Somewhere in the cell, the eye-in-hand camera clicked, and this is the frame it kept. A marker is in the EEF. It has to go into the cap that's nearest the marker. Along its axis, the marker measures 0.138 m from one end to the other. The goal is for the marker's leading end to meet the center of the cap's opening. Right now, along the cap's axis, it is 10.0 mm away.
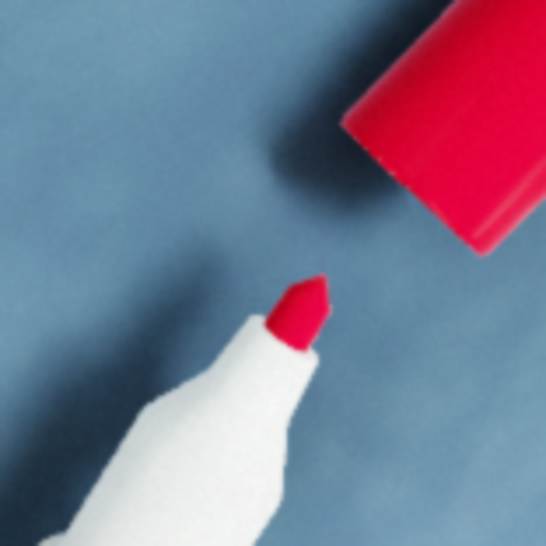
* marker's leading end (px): (325, 273)
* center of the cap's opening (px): (409, 189)
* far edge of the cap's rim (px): (408, 189)
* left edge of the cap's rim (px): (349, 132)
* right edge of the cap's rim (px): (471, 247)
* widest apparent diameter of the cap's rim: 167 px
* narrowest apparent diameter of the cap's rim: 1 px
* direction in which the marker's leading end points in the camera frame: [0.52, -0.85, -0.09]
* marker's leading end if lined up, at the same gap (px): (329, 269)
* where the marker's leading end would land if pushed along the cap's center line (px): (409, 189)

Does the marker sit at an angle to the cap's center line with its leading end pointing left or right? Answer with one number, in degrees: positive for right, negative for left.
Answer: -12

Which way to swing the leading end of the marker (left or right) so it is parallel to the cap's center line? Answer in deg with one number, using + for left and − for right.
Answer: -12
